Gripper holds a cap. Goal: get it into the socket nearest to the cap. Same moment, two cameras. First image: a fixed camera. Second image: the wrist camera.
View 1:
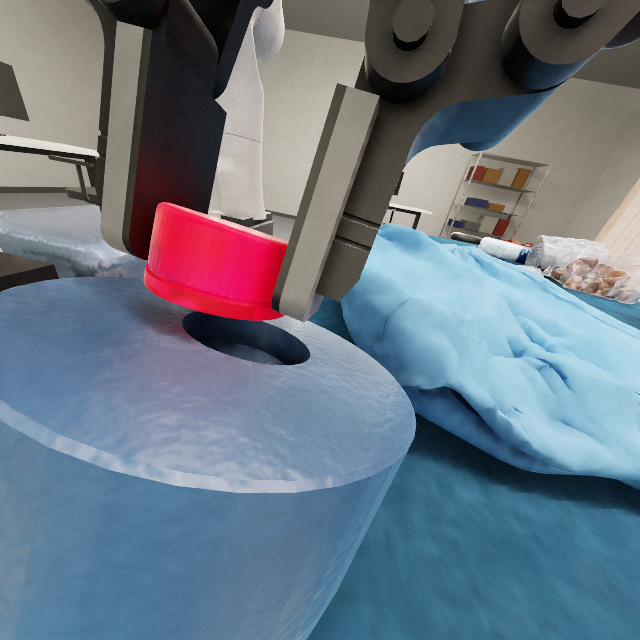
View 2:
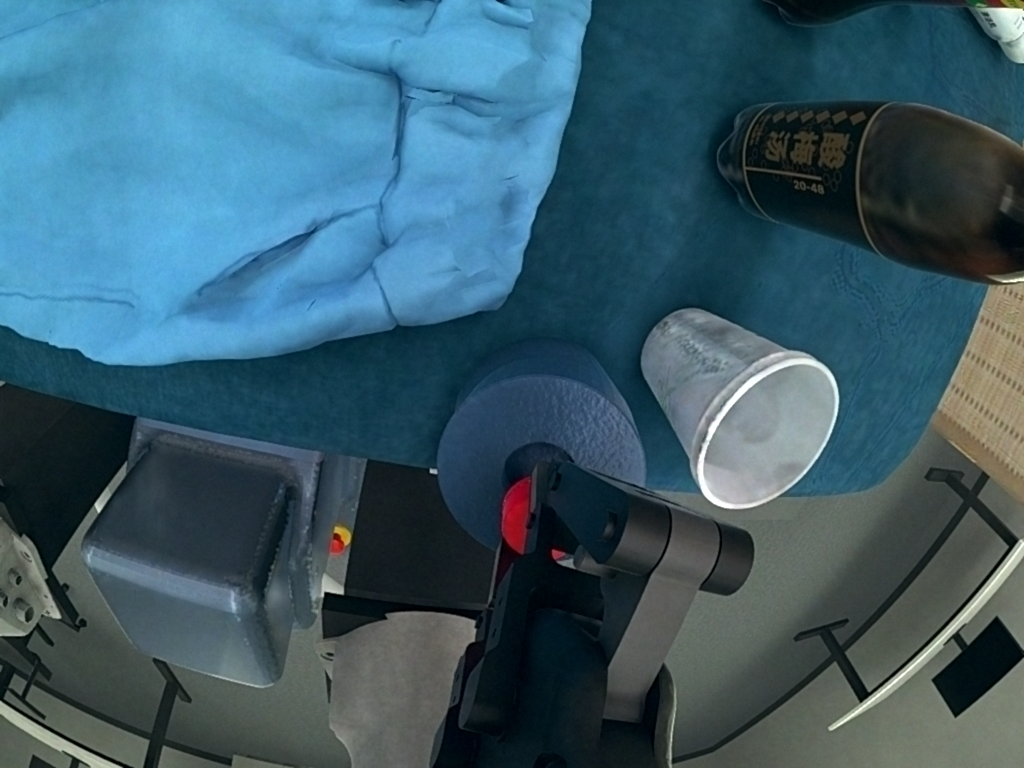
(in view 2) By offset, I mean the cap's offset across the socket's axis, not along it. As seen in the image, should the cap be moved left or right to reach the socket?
Left
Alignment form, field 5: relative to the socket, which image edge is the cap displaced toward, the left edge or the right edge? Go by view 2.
Right edge
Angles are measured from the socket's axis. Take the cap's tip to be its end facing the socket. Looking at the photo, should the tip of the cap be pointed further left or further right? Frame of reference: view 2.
It should be pointed further right.
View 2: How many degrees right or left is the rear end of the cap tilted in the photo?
5.1° right.
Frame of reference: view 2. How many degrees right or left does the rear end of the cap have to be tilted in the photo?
5.1° left.
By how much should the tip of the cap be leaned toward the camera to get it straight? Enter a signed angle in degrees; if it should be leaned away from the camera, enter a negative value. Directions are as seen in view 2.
-1.7°
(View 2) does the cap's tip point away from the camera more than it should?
no
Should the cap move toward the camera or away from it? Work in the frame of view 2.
toward
